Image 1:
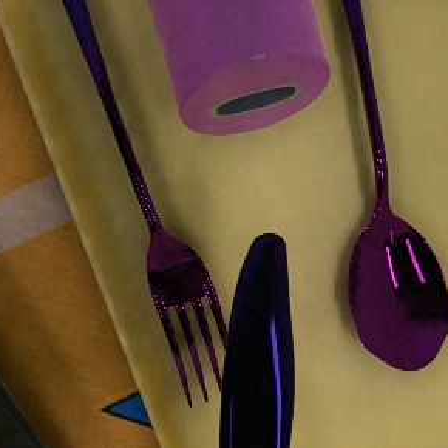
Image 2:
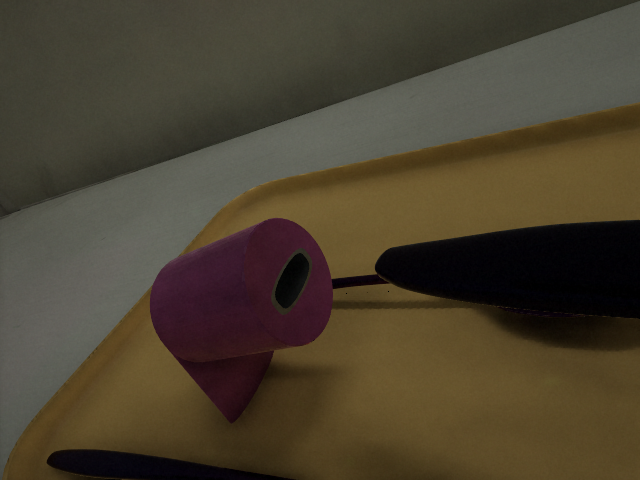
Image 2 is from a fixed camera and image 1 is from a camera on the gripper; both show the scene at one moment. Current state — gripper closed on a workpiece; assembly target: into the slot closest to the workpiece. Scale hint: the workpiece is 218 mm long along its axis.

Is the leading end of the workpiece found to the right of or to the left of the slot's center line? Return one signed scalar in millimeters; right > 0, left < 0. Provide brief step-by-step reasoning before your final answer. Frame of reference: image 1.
Leading end at (270, 232), slot at (255, 101)
Gap along the axis ≈ 31.1 mm
Pushed straight in, it lands at (235, 104)
Its miss has a component of 21.0 px left
Scale that way ≈ 4.24 px/mm
Offset = 21.0 / 4.24 = 5.0 mm
Final answer: -5.0
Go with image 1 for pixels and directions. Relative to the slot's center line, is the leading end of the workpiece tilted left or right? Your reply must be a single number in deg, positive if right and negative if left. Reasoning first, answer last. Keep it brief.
Leading end at (270, 232)
30 mm back along its center line: (260, 356)
If it were straight, that would be at (303, 352)
The difference has a component of 41.8 px left
At about 4.1 px/mm, that's 41.8 / 4.1 = 10.2 mm
Its tail end leans asin(10.2 / 30) = 20° that way, so its leading end points right
Final answer: 20
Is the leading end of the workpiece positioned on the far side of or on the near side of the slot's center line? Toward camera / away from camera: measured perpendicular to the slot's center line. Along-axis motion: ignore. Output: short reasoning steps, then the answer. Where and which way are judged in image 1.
Image 1: leading end at (270, 232), slot at (255, 101)
Image 2: leading end at (379, 262), slot at (293, 279)
Let g be the gap along the axis, d the offset away from image 1's camera, and s the offset to the right in image 1
s ≈ -4.9 mm
In image 1 it looks 27.9 mm out along the axis: 0.92 g + 0.39 d + 0.01 s = 27.9
In image 2 it looks 1.7 mm across the axis (down is positive): 0.77 d - 0.63 s = 1.7
Solving: g = 31.1 mm, d = -1.8 mm
Final answer: near side
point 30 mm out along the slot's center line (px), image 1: (289, 223)
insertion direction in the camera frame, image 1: [-0.27, -0.96, -0.05]
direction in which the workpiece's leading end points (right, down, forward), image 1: [0.08, -1.00, -0.06]
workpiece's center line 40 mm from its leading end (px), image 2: (561, 265)
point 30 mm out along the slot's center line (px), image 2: (383, 253)
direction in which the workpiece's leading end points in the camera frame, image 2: [-0.62, 0.03, 0.79]
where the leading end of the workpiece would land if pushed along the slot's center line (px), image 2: (283, 288)
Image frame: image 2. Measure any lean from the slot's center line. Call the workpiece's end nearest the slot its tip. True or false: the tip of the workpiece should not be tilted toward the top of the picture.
True
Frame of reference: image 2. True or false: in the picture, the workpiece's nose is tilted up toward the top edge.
True
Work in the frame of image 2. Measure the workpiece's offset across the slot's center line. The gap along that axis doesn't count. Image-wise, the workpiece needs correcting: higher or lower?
Higher
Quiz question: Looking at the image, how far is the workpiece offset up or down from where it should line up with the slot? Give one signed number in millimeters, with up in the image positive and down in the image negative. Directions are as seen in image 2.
-1.7 mm
